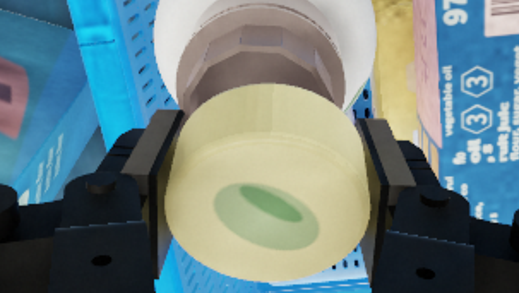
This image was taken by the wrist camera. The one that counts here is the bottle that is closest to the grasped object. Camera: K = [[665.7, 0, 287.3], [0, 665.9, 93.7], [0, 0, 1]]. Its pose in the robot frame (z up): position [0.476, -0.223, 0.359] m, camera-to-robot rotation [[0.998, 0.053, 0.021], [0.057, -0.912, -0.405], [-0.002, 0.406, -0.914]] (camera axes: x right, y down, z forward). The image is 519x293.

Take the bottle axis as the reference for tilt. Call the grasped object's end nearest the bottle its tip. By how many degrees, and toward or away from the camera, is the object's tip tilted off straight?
11 degrees, toward the camera.

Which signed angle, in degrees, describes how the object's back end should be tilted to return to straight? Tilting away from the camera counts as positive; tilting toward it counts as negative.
-11°

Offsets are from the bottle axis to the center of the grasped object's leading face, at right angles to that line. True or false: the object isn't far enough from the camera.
False

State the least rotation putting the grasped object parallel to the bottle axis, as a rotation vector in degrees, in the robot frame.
[-11, 0, 0]

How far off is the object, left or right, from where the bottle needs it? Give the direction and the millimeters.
3.2 mm right

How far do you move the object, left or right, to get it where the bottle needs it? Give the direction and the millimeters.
3.2 mm left

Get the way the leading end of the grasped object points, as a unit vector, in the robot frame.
[0.00, 0.19, -0.98]

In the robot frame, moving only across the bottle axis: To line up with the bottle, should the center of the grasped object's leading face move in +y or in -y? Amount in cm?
+y, 0.53 cm
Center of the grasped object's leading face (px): (270, 157)
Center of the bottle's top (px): (258, 116)
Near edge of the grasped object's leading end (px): (276, 80)
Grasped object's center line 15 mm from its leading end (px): (267, 207)
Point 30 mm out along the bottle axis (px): (251, 187)
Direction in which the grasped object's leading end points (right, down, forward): [0.01, -0.58, 0.82]
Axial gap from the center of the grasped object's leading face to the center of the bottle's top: 0.90 cm
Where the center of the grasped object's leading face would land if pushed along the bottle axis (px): (271, 138)
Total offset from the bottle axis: 0.61 cm
